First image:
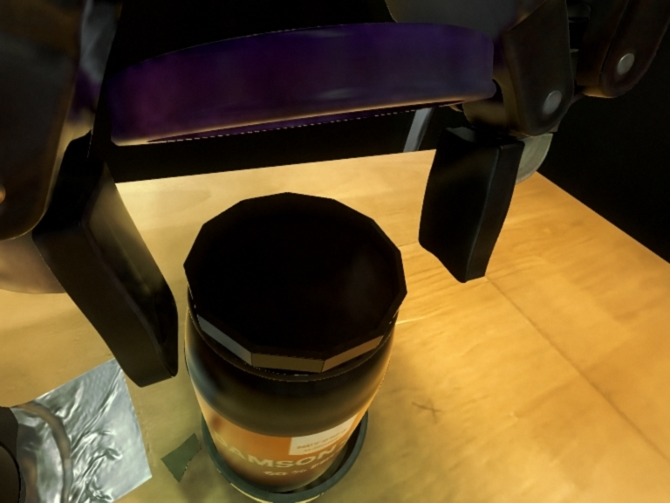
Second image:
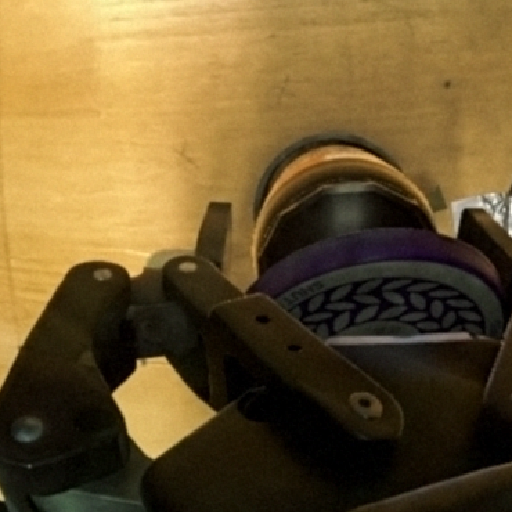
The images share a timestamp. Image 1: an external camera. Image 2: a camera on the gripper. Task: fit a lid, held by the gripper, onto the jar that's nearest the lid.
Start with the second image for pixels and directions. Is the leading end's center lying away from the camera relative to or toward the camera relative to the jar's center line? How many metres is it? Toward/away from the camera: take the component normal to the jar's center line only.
Away, 0.0024 m

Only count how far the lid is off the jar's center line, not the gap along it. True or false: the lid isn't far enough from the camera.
False

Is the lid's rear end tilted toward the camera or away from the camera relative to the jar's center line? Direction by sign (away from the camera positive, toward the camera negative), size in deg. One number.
28.9

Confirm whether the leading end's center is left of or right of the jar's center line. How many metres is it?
Right, 0.0005 m

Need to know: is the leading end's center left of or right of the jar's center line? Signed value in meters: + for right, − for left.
0.0005
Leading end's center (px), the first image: (308, 122)
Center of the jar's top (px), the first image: (301, 257)
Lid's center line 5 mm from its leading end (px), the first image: (304, 94)
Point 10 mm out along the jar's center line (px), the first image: (304, 230)
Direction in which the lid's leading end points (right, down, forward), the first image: [0.12, 0.93, 0.36]
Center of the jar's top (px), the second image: (354, 279)
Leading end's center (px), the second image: (369, 330)
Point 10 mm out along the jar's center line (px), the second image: (356, 288)
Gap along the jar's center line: 0.0375 m
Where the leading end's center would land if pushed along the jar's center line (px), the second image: (357, 285)
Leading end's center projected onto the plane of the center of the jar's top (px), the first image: (294, 252)
